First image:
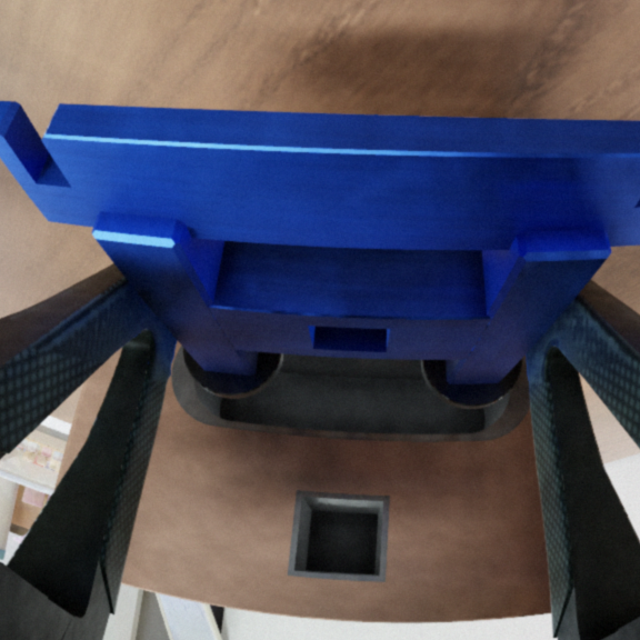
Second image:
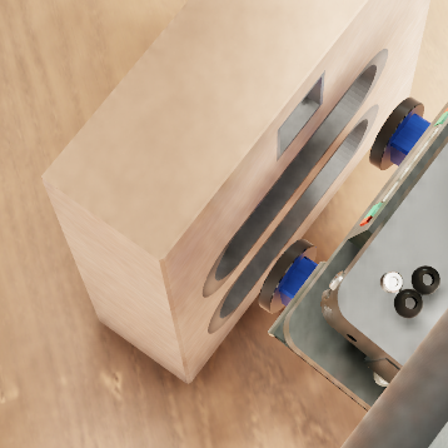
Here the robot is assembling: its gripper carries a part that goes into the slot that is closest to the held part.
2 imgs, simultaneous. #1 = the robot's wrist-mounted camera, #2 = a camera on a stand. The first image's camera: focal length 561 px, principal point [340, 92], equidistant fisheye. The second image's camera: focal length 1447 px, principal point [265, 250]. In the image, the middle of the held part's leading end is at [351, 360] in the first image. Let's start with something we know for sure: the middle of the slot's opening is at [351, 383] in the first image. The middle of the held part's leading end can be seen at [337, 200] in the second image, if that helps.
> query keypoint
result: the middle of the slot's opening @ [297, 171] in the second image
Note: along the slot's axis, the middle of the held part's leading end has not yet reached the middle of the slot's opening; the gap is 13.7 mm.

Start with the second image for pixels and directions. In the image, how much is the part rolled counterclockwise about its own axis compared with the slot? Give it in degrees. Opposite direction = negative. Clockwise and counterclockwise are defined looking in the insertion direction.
1
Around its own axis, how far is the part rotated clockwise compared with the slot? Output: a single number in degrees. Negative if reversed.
-1
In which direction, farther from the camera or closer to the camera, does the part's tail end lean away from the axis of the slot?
Closer
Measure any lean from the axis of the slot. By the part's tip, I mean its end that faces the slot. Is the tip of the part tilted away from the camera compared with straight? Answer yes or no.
yes
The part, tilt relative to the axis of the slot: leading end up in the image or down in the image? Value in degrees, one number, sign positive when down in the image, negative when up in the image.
1
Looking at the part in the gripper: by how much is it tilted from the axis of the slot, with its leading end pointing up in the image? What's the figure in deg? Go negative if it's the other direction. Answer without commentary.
-1
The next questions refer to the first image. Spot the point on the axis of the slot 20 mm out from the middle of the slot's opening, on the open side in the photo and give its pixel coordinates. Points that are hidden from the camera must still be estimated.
[350, 352]
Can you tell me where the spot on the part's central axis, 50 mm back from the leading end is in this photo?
[350, 265]
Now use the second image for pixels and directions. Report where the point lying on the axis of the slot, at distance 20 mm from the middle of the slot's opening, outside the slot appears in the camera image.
[356, 211]
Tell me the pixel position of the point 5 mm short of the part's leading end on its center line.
[352, 209]
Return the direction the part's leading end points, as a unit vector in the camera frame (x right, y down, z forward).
[-0.80, -0.53, 0.28]
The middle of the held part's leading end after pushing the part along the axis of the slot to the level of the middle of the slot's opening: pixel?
[297, 173]
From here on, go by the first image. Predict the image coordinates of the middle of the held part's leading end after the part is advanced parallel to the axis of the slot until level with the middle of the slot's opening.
[352, 380]
